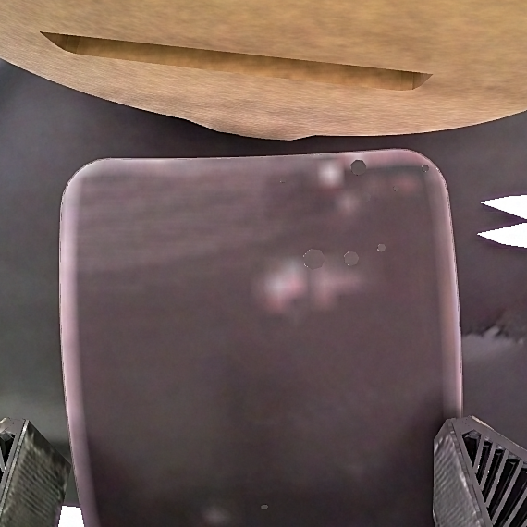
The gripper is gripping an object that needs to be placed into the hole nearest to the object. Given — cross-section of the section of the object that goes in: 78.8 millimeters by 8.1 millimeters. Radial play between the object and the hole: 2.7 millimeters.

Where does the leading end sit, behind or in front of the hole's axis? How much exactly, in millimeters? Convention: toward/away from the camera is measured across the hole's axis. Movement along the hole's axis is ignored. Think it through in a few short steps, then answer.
Leading end at [252, 159], hole at [225, 62]
Gap along the axis ≈ 19.1 mm
Pushed straight in, it lands at [264, 71]
Its miss has a component of 3.0 px away from the viewer
Scale that way ≈ 1.44 px/mm
Offset = 3.0 / 1.44 = 2.1 mm
Answer: 2.1 mm behind
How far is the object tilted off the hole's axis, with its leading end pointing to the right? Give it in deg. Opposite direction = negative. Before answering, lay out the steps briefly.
Leading end at [252, 159]
50 mm back along its center line: [262, 400]
If it were straight, that would be at [222, 391]
The difference has a component of 39.4 px to the right
At about 5.04 px/mm, that's 39.4 / 5.04 = 7.8 mm
Its tail end leans asin(7.8 / 50) = 9° that way, so its leading end points to the left
Answer: -9
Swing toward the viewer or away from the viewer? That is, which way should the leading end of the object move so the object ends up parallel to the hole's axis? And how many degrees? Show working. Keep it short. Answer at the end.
If it were straight, the object would be seen about 84° from end-on
It's seen about 79° from end-on
Its tail end leans 84 - 79 = 5° toward the viewer, so its leading end points away from the viewer
Answer: 5° toward
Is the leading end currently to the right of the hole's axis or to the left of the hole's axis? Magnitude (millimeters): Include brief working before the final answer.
Leading end at [252, 159], hole at [225, 62]
Gap along the axis ≈ 19.1 mm
Pushed straight in, it lands at [264, 71]
Its miss has a component of 39.6 px to the right
Scale that way ≈ 4.72 px/mm
Offset = 39.6 / 4.72 = 8.4 mm
Answer: 8.4 mm right
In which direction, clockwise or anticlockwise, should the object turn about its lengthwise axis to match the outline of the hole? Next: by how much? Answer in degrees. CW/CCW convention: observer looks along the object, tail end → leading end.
2° anticlockwise
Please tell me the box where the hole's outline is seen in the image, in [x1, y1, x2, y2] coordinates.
[38, 31, 433, 92]
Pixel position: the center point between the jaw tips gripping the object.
[264, 413]
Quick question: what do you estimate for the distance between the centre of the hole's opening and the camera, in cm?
9.4 cm
